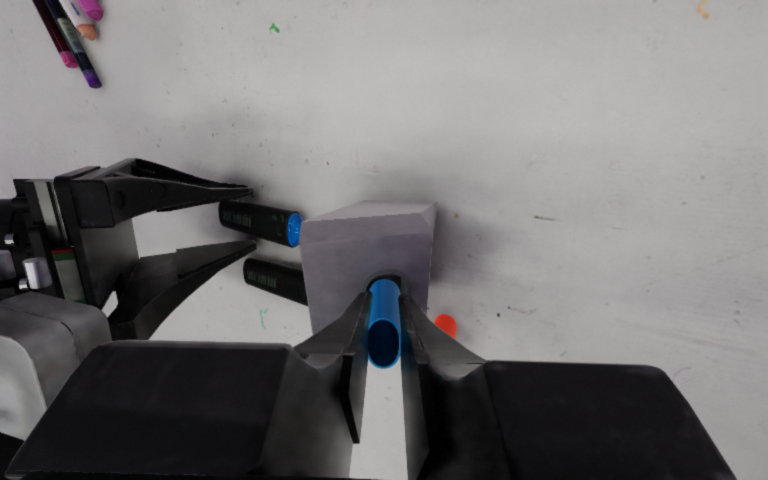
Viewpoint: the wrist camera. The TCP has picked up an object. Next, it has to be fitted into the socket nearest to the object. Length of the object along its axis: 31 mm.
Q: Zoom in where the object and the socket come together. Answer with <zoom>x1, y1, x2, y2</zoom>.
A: <zoom>310, 220, 460, 370</zoom>
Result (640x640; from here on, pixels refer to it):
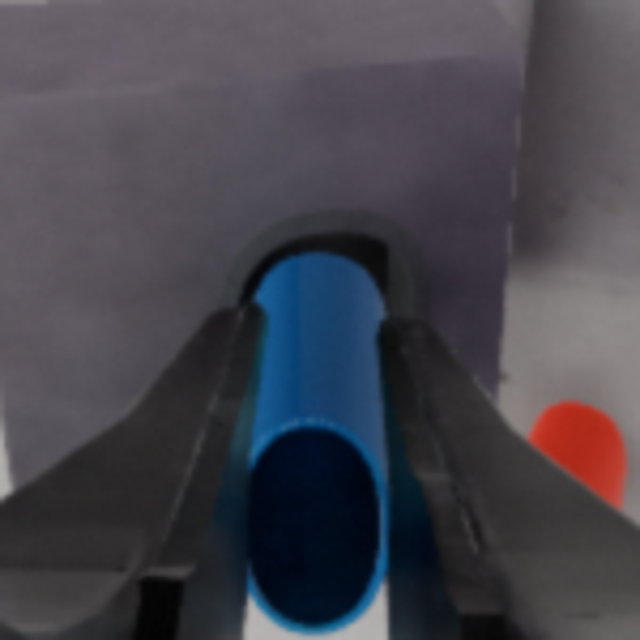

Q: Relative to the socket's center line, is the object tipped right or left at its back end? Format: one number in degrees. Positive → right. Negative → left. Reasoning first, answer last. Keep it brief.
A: Leading end at (318, 354)
30 mm back along its center line: (312, 526)
If it were straight, that would be at (371, 552)
The difference has a component of 49.8 px left
At about 10.26 px/mm, that's 49.8 / 10.26 = 4.9 mm
Its back end leans asin(4.9 / 30) = 9° that way, so its leading end points right
Answer: -9

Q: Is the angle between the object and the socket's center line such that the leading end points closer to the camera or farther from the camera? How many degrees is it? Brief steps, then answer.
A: Leading end at (318, 354)
30 mm back along its center line: (312, 526)
If it were straight, that would be at (371, 552)
The difference has a component of 34.7 px closer to the camera
At about 7.13 px/mm, that's 34.7 / 7.13 = 4.9 mm
Its back end leans asin(4.9 / 30) = 9° that way, so its leading end points farther from the camera
Answer: 9° farther

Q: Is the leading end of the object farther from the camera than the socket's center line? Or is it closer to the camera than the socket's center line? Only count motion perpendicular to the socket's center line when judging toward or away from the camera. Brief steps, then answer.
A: Leading end at (318, 354), socket at (325, 345)
Gap along the axis ≈ 3.5 mm
Pushed straight in, it lands at (313, 335)
Its miss has a component of 13.1 px closer to the camera
Scale that way ≈ 6.43 px/mm
Offset = 13.1 / 6.43 = 2.0 mm
Answer: Closer

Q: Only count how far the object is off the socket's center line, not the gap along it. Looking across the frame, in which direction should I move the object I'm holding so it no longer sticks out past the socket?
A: To the right.

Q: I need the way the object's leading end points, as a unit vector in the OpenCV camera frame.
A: [0.02, -0.38, 0.93]

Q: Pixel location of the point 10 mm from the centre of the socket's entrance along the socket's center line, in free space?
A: (341, 401)

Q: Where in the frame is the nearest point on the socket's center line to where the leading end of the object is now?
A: (330, 364)
